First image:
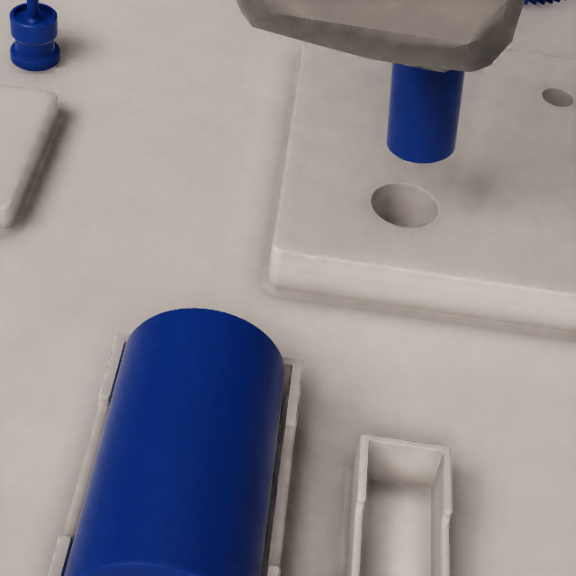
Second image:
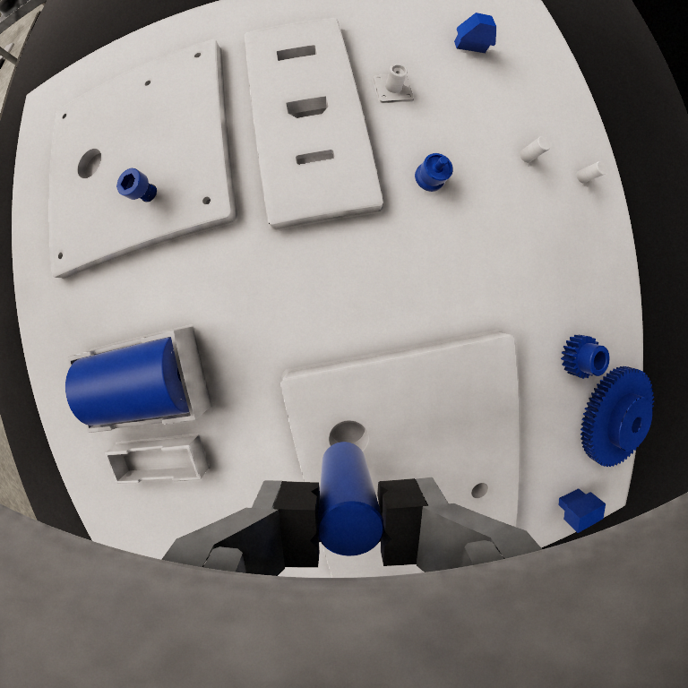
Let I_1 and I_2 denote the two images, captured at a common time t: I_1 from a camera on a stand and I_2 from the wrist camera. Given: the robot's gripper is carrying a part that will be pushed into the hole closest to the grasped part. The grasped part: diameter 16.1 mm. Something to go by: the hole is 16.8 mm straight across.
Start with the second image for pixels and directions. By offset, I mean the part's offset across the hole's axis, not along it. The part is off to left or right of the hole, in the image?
Left
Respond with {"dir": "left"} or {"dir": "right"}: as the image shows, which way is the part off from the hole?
{"dir": "left"}
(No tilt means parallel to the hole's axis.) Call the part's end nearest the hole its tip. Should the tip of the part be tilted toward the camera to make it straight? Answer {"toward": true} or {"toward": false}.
{"toward": true}
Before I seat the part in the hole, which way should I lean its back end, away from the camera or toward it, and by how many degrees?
Away from the camera, by 7 degrees.
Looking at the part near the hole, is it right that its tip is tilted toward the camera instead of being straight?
No
